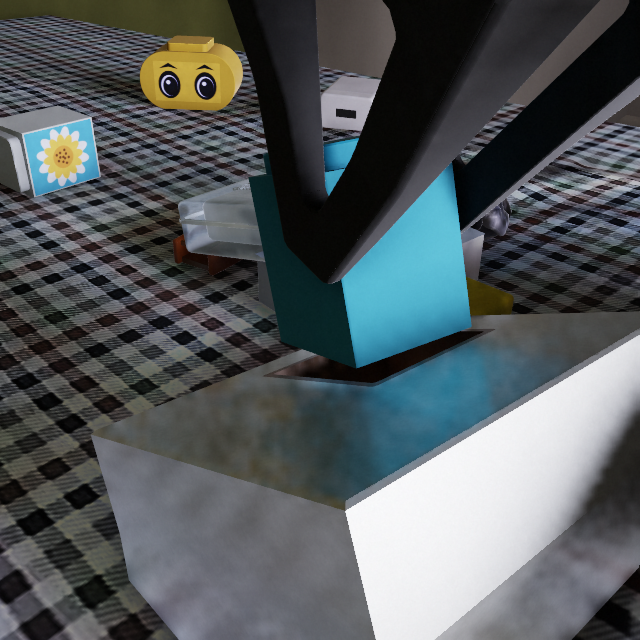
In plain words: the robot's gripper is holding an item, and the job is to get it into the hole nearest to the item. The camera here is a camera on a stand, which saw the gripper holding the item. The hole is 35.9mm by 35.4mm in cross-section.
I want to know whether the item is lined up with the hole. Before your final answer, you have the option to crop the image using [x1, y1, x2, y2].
[210, 70, 580, 440]
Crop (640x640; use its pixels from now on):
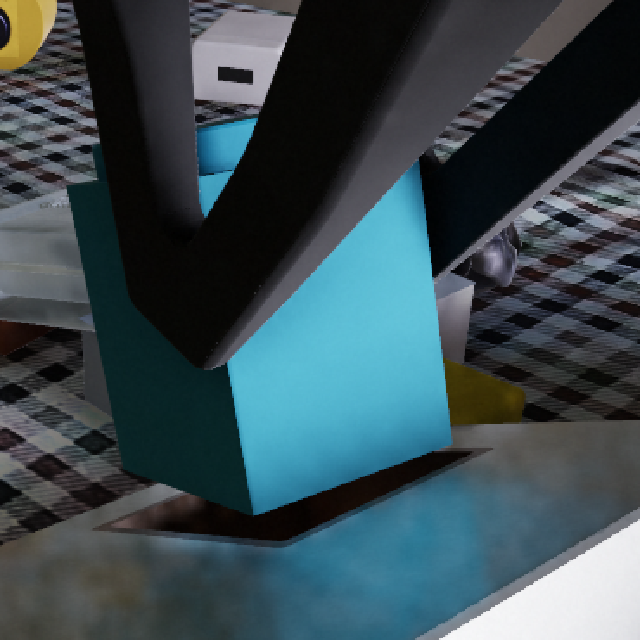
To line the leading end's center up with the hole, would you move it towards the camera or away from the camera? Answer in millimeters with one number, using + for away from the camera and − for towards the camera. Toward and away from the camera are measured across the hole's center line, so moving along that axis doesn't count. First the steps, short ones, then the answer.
Leading end at (282, 458), hole at (288, 489)
Gap along the axis ≈ 4.2 mm
Pushed straight in, it lands at (289, 489)
Its miss has a component of 0.4 px away from the camera
Scale that way ≈ 1.68 px/mm
Offset = 0.4 / 1.68 = 0.2 mm
=> -0.2
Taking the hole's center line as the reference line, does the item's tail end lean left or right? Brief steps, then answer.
Leading end at (282, 458)
30 mm back along its center line: (250, 231)
If it were straight, that would be at (233, 233)
The difference has a component of 17.4 px right
At about 7.94 px/mm, that's 17.4 / 7.94 = 2.2 mm
Its tail end leans asin(2.2 / 30) = 4° that way, so its leading end points left
=> right
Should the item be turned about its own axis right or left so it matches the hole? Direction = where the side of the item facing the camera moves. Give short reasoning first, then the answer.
Across its leading end, its midline runs from (180, 494) to (375, 426)
Matched to the hole, that would run from (191, 497) to (364, 424)
So it's rolled about 8° left
=> right
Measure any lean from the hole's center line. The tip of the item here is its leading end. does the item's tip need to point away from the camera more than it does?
no
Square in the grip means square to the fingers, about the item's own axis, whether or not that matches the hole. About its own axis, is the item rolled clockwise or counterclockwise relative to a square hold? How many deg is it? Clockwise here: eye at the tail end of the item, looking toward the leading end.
clockwise, 7°
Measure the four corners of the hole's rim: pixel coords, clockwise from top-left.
(104, 527), (291, 451), (479, 450), (284, 541)
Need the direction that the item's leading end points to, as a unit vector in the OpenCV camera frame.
[0.15, 0.95, 0.26]
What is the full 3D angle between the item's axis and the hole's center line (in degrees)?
7°
